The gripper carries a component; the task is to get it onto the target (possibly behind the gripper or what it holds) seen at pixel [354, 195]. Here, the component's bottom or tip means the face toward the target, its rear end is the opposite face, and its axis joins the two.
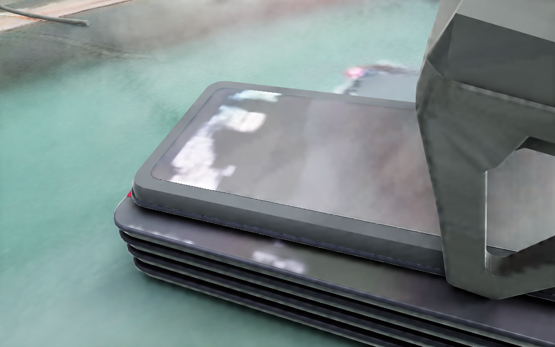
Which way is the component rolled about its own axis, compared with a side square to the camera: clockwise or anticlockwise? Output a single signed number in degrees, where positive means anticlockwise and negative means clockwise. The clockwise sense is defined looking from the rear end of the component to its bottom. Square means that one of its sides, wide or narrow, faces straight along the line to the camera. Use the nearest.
-10
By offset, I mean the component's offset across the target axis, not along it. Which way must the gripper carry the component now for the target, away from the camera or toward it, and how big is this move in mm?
Toward the camera, 9.5 mm.
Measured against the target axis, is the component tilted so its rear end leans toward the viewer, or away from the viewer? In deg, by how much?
Toward, 1 degree
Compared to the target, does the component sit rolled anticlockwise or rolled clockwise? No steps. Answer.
Anticlockwise
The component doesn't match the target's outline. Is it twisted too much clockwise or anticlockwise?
anticlockwise
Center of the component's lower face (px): (371,172)
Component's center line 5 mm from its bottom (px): (372,162)
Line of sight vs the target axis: 45 degrees
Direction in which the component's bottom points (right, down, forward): [0.10, 0.73, 0.68]
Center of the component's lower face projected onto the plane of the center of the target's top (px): (371,178)
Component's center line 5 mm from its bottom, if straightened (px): (372,162)
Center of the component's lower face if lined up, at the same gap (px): (354,190)
